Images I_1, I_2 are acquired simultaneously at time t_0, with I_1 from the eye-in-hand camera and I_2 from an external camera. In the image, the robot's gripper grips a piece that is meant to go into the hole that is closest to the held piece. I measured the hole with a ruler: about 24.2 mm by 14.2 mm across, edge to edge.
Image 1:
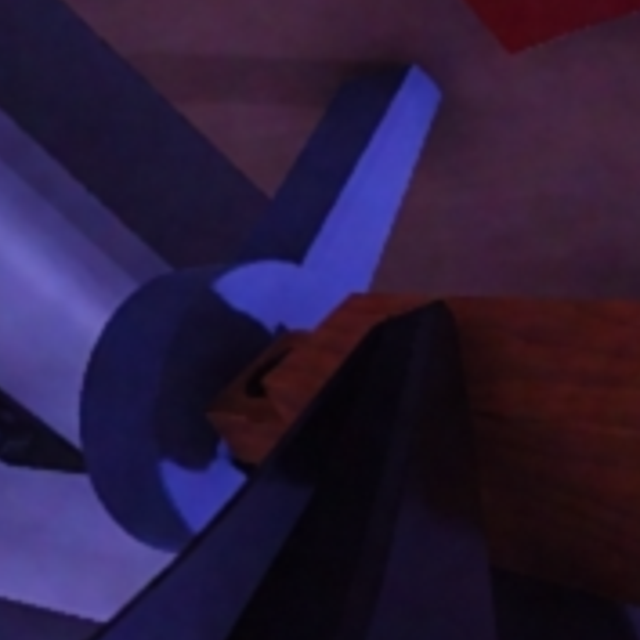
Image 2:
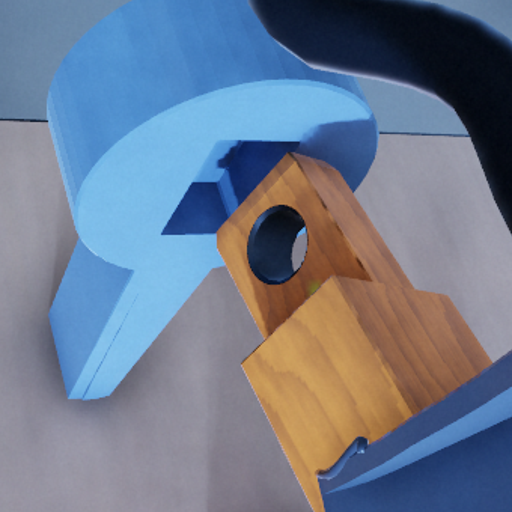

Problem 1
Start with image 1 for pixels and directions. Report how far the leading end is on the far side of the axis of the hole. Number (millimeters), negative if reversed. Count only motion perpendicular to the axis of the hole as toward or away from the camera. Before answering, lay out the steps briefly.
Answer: Image 1: leading end at (256, 391), hole at (276, 407)
Image 2: leading end at (268, 196), hole at (227, 190)
Let g be the gap along the axis, d the offset away from image 1's camera, and s the offset downward in image 1
s ≈ -2.5 mm
In image 1 it looks -3.3 mm out along the axis: 0.64 g + 0.77 d + 0.01 s = -3.3
In image 2 it looks 3.1 mm out along the axis: 0.85 g - 0.04 d - 0.52 s = 3.1
Solving: g = 1.8 mm, d = -5.8 mm
=> -5.8

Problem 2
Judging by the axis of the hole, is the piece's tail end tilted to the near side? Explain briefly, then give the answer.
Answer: If it were straight, the piece would be seen about 39° from end-on
It's seen about 32° from end-on
Its tail end leans 39 - 32 = 7° to the near side, so its leading end points to the far side
=> Yes

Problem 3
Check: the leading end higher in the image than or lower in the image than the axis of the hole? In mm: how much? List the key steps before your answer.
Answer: Leading end at (256, 391), hole at (276, 407)
Gap along the axis ≈ 1.9 mm
Pushed straight in, it lands at (249, 391)
Its miss has a component of 15.8 px toward the top of the picture
Scale that way ≈ 6.31 px/mm
Offset = 15.8 / 6.31 = 2.5 mm
=> Higher, 2.5 mm

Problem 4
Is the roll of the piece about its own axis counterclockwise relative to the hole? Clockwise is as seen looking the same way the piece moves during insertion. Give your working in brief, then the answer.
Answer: Across its leading end, its midline runs from (214, 432) to (296, 352)
Matched to the hole, that would run from (226, 444) to (285, 340)
So it's rolled about 18° clockwise
=> No

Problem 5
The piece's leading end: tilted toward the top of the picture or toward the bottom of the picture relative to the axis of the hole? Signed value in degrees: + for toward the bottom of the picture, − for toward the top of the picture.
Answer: -4
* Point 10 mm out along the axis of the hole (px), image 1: (316, 408)
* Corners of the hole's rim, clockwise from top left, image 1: (279, 321), (331, 367), (273, 497), (215, 452)
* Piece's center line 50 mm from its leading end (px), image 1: (459, 423)
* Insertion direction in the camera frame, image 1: [-0.69, 0.20, 0.69]
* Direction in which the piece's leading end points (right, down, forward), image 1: [-0.59, 0.15, 0.79]
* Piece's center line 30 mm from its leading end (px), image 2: (357, 350)
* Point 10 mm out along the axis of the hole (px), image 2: (246, 243)
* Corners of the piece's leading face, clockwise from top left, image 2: (287, 147), (327, 159), (251, 240), (211, 233)
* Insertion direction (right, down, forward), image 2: [-0.22, -0.85, 0.48]
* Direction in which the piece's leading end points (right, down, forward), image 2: [-0.32, -0.77, 0.56]
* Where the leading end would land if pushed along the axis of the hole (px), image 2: (265, 187)

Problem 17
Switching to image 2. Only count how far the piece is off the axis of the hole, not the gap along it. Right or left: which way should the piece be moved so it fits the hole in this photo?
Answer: left
